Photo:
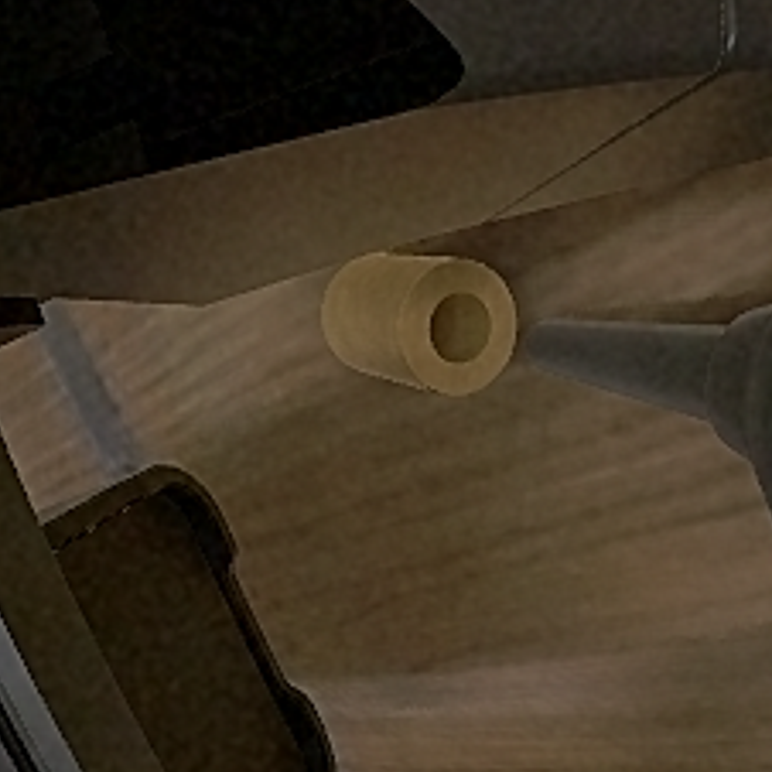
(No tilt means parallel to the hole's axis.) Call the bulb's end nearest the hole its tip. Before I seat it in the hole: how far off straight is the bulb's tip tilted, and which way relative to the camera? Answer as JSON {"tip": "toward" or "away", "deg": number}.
{"tip": "away", "deg": 3}

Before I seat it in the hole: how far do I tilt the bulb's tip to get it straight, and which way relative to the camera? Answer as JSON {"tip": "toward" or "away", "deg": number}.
{"tip": "toward", "deg": 3}

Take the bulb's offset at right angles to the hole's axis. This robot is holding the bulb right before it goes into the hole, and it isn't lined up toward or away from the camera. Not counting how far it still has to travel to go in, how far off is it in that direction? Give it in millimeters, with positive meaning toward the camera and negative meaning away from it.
-5.5 mm

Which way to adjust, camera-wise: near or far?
Near.
